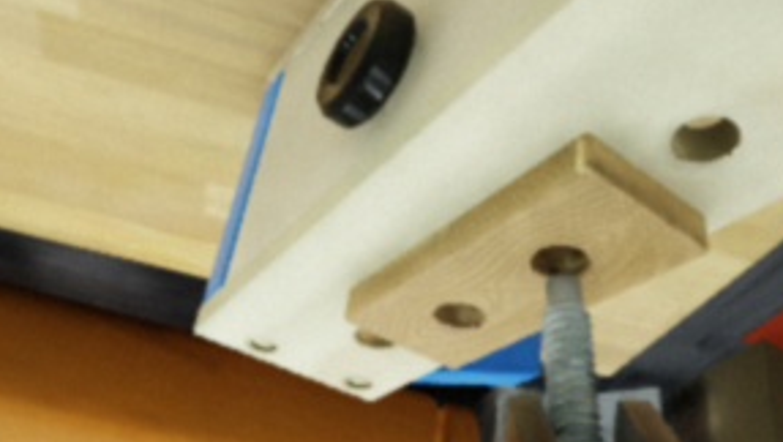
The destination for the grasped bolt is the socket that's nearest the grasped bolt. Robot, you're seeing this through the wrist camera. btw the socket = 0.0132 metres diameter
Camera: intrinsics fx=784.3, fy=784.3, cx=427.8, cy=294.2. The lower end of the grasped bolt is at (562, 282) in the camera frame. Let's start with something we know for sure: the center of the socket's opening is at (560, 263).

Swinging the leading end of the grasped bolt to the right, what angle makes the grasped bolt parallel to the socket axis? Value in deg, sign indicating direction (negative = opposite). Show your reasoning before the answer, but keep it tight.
Leading end at (562, 282)
30 mm back along its center line: (572, 401)
If it were straight, that would be at (561, 399)
The difference has a component of 11.6 px to the right
At about 4.73 px/mm, that's 11.6 / 4.73 = 2.5 mm
Its back end leans asin(2.5 / 30) = 5° that way, so its leading end points to the left
Final answer: 5

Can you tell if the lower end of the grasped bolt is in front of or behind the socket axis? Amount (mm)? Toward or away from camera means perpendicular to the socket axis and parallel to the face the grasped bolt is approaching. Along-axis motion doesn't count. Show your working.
Leading end at (562, 282), socket at (560, 263)
Gap along the axis ≈ 2.0 mm
Pushed straight in, it lands at (563, 274)
Its miss has a component of 11.7 px away from the viewer
Scale that way ≈ 2.4 px/mm
Offset = 11.7 / 2.4 = 4.9 mm
Final answer: 4.9 mm behind
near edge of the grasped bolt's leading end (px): (563, 272)
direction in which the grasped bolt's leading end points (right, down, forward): [0.02, -0.87, 0.50]
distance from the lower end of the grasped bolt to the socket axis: 4.9 mm
